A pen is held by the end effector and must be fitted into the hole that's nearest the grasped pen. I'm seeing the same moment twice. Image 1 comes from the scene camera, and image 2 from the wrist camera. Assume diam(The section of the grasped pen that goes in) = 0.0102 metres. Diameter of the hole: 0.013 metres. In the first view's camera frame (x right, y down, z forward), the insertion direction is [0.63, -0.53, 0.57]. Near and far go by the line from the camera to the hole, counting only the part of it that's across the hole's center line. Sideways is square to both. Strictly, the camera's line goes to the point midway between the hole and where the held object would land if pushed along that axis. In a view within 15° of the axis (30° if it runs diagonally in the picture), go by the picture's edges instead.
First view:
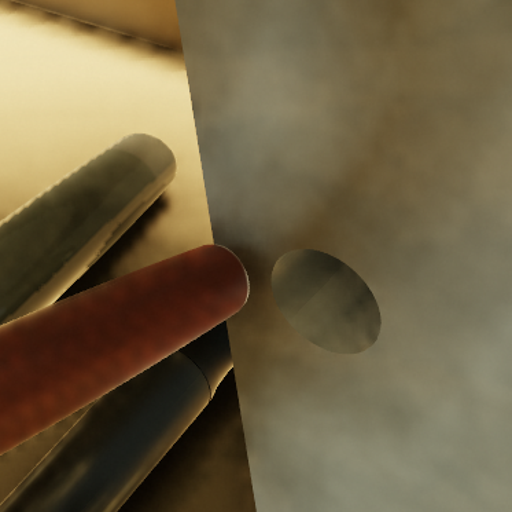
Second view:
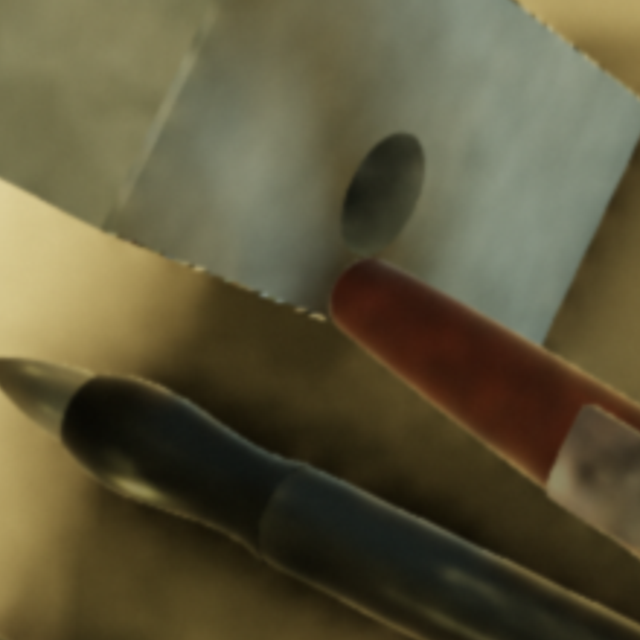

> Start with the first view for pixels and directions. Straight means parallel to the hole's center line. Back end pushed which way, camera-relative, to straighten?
Away from the camera.
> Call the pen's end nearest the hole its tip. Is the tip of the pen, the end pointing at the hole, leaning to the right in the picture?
Yes
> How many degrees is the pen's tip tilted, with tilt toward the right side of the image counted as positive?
12°
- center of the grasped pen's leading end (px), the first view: [223, 277]
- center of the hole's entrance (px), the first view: [324, 302]
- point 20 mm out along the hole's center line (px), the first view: [214, 419]
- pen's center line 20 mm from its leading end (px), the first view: [87, 345]
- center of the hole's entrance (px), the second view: [383, 194]
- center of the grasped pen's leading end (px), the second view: [358, 291]
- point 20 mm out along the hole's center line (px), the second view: [549, 271]
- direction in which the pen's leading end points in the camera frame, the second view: [-0.62, -0.35, 0.70]
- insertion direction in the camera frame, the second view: [-0.78, -0.35, 0.52]
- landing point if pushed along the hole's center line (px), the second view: [327, 276]
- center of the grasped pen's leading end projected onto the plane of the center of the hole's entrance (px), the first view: [243, 257]
